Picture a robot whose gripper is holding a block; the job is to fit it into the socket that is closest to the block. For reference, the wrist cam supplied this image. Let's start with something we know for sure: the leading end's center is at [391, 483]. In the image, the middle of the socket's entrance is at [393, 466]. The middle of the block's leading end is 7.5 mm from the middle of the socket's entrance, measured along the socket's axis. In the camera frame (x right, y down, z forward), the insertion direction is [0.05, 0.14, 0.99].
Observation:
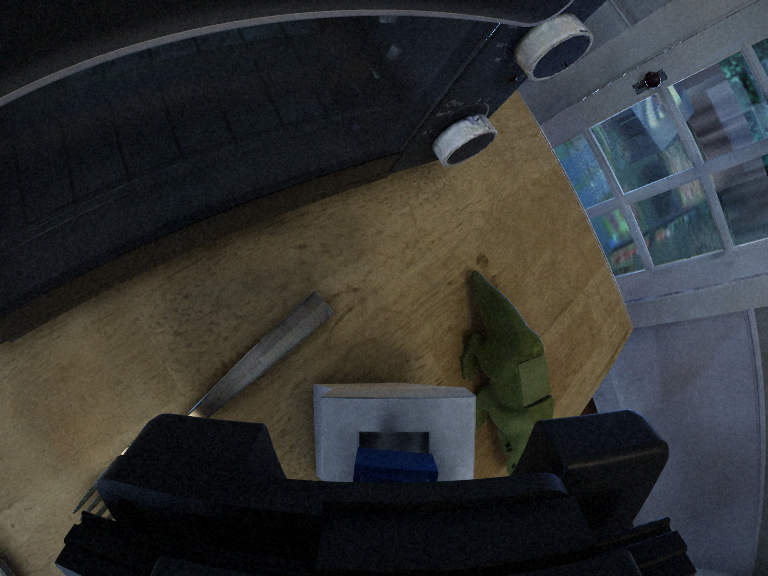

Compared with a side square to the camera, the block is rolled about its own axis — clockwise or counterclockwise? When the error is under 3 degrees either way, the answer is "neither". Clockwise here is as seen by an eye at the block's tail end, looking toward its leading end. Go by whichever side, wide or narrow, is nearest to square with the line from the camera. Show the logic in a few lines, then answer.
Across its leading end, its midline runs from [354, 479] to [427, 486]
Square to the camera, that would run from [354, 484] to [428, 481]
So it's rolled about 9° clockwise
Answer: Clockwise
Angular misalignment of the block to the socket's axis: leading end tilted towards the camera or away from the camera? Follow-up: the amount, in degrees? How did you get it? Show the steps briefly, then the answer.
If it were straight, the block would be seen about 21° from end-on
It's seen about 26° from end-on
Its tail end leans 26 - 21 = 5° away from the camera, so its leading end points towards the camera
Answer: Towards, 5 degrees
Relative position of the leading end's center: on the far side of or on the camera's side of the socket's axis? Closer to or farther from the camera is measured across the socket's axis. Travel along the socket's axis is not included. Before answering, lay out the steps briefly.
Leading end at [391, 483], socket at [393, 466]
Gap along the axis ≈ 7.5 mm
Pushed straight in, it lands at [391, 477]
Its miss has a component of 11.3 px away from the camera
Scale that way ≈ 2.03 px/mm
Offset = 11.3 / 2.03 = 5.6 mm
Answer: Far side
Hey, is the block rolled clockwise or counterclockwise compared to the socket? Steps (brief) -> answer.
Across its leading end, its midline runs from [354, 479] to [427, 486]
Matched to the socket, that would run from [354, 483] to [428, 482]
So it's rolled about 7° clockwise
Answer: Clockwise
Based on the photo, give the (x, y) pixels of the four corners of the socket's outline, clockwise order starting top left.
[356, 431], [430, 431], [429, 498], [357, 498]
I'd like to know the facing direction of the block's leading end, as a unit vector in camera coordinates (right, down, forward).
[0.00, 0.05, 1.00]
